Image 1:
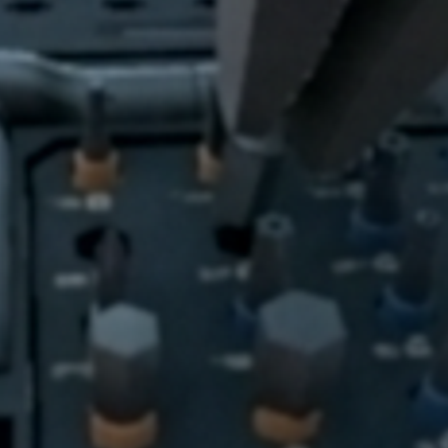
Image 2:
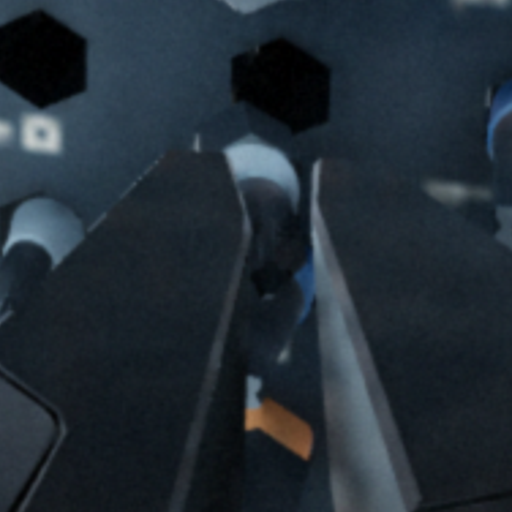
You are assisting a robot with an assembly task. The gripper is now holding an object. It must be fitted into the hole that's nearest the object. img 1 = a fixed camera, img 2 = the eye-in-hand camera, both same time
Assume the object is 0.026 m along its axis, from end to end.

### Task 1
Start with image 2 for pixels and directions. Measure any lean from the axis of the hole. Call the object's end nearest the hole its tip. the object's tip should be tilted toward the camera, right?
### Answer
yes
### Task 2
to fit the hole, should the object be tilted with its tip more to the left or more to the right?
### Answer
right
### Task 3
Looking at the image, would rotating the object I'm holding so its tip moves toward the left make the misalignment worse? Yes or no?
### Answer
Yes
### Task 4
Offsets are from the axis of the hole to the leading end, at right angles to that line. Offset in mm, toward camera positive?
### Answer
-2.7 mm
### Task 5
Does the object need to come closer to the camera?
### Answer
Yes.
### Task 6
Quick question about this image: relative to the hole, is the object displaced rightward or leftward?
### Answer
It's displaced leftward.
